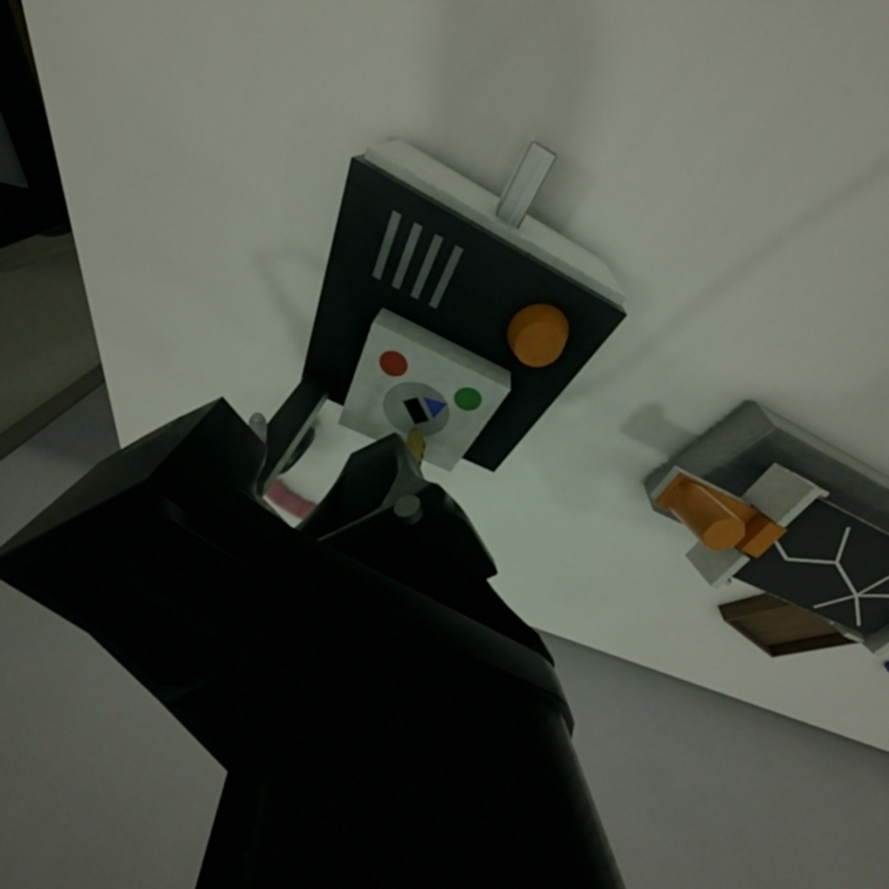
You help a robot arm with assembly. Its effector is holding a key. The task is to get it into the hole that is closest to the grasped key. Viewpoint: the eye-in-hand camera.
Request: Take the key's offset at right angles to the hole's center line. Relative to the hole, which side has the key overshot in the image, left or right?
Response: Right

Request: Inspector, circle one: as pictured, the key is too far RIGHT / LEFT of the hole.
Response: Right

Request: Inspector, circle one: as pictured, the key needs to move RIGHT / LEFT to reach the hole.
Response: Left

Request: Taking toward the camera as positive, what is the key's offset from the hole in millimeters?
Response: -9.7 mm
